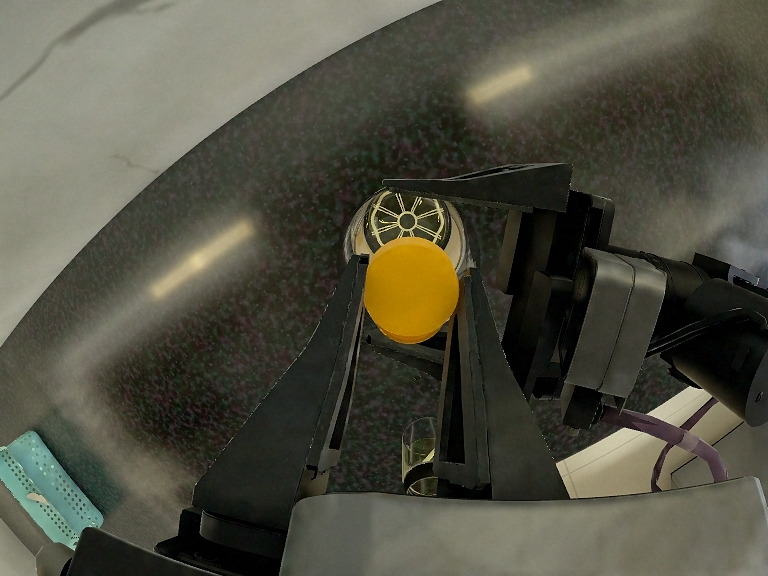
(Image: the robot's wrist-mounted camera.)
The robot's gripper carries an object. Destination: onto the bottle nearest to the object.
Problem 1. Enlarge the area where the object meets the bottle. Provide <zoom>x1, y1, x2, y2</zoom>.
<zoom>260, 160, 510, 410</zoom>
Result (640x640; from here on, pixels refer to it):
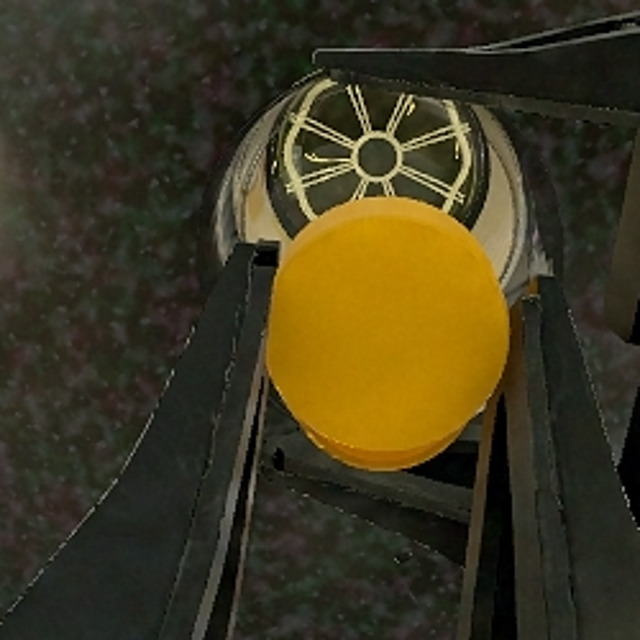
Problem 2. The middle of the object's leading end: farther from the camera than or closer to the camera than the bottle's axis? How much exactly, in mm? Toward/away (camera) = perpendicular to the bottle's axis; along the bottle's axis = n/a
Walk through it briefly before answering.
Leading end at [384, 310], bottle at [383, 385]
Gap along the axis ≈ 2.1 mm
Pushed straight on, it lands at [384, 306]
Its miss has a component of 79.0 px closer to the camera
Scale that way ≈ 7.42 px/mm
Offset = 79.0 / 7.42 = 10.6 mm
Final answer: 10.6 mm closer
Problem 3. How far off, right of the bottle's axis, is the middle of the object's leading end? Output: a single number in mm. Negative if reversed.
0.6
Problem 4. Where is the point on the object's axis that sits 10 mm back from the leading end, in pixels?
[385, 333]
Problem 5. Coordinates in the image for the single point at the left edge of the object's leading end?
[269, 315]
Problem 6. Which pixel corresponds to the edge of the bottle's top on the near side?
[379, 291]
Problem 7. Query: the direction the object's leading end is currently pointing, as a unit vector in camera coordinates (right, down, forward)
[0.05, -0.28, 0.96]
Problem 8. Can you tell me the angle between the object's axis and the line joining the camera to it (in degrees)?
15
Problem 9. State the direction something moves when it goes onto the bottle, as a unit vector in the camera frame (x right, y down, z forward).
[0.05, -0.27, 0.96]
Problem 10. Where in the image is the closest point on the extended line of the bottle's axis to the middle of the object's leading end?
[384, 390]
